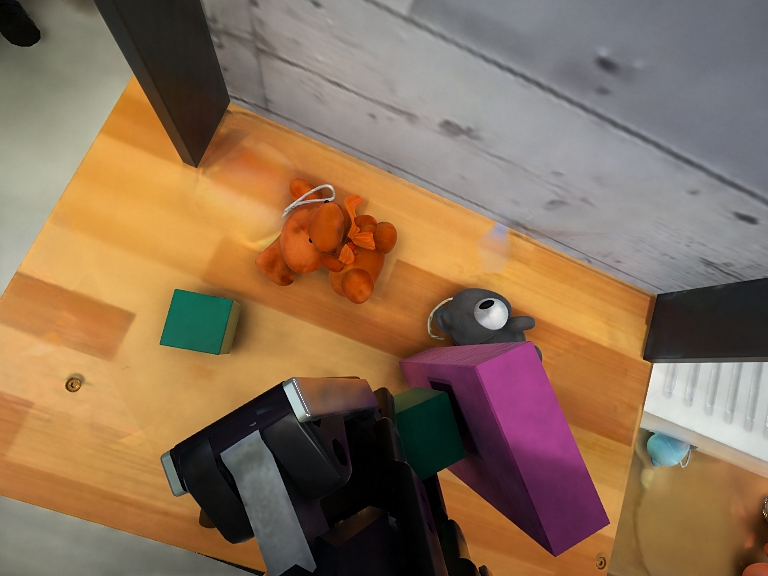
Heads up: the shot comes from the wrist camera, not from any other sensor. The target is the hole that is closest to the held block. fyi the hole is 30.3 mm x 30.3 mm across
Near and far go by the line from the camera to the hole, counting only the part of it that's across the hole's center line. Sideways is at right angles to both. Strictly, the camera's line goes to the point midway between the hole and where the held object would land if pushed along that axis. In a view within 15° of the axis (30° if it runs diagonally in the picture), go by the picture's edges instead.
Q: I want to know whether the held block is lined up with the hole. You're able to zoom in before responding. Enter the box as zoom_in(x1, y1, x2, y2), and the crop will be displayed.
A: zoom_in(400, 350, 520, 470)
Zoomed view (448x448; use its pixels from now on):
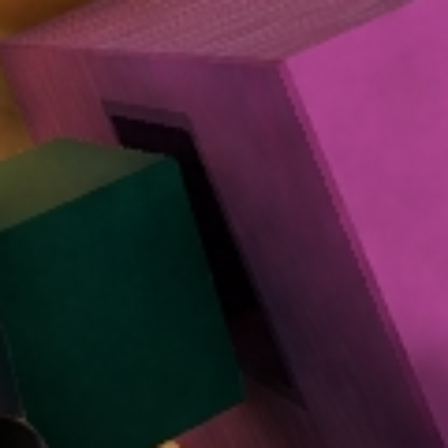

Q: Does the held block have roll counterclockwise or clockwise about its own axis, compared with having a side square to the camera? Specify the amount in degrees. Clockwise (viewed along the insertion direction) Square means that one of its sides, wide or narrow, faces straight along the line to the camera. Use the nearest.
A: Clockwise, 20°

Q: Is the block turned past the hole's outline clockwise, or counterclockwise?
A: clockwise

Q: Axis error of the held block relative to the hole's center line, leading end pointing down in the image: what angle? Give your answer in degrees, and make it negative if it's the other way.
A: 0

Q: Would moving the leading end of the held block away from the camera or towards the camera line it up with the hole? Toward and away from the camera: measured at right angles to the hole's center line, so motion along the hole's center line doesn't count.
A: Towards

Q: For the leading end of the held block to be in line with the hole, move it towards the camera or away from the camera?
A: Towards

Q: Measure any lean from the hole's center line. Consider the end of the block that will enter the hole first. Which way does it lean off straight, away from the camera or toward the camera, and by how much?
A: Away from the camera, 12°

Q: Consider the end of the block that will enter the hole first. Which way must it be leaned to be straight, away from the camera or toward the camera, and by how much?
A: Toward the camera, 12°

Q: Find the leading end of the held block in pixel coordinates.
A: (148, 257)

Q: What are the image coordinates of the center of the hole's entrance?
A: (193, 239)

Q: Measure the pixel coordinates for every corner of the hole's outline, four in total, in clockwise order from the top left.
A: (109, 113), (188, 130), (294, 390), (197, 333)

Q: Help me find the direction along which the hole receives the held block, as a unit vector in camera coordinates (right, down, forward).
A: [0.91, -0.34, 0.23]

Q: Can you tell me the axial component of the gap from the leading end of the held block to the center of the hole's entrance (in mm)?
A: 4.7 mm

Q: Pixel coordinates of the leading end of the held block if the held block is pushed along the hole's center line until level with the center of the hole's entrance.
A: (182, 241)

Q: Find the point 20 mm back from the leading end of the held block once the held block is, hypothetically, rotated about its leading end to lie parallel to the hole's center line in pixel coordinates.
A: (3, 326)
